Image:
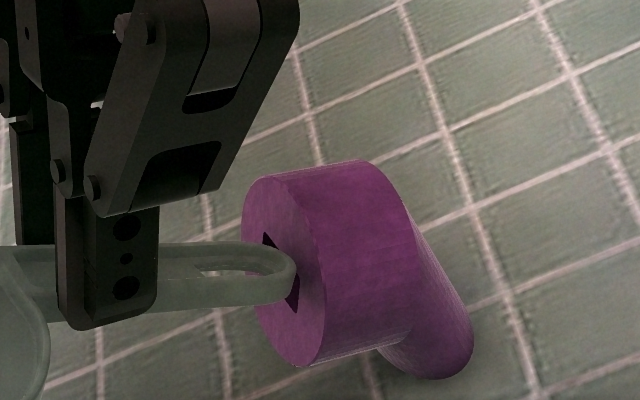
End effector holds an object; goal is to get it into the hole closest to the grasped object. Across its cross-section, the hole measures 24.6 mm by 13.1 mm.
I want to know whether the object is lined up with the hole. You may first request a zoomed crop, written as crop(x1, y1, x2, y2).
crop(90, 80, 410, 400)
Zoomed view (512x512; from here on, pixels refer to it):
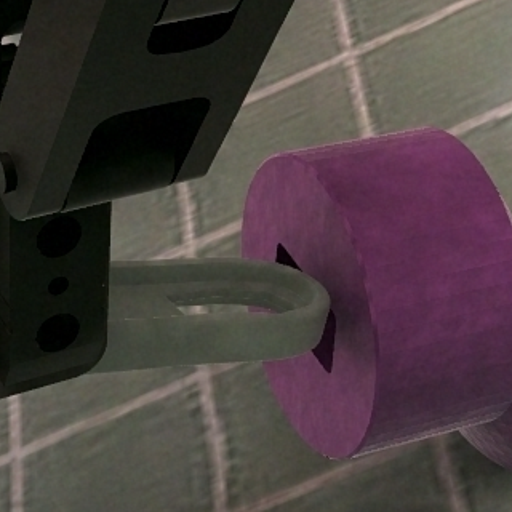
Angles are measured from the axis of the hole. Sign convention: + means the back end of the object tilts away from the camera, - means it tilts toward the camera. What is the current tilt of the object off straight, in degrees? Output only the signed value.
-13.1
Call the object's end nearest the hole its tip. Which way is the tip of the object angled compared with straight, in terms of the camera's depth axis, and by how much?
Away from the camera, 13.1°
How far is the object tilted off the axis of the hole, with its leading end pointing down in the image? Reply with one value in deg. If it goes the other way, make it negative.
7.2
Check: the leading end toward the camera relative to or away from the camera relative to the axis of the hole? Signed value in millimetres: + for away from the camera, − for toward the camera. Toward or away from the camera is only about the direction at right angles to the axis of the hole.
-10
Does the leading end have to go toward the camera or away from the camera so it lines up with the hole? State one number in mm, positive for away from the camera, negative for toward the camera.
10
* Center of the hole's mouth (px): (303, 307)
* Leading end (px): (319, 304)
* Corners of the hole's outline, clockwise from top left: (277, 238), (337, 317), (330, 377), (272, 297)
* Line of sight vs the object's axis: 53.9°
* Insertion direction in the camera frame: [0.89, -0.17, 0.43]
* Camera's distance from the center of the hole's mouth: 32.0 cm
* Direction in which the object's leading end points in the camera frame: [0.79, -0.01, 0.61]
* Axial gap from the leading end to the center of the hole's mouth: 1 mm
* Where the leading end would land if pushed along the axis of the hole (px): (325, 303)
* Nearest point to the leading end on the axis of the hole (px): (297, 308)
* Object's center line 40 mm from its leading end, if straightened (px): (97, 353)
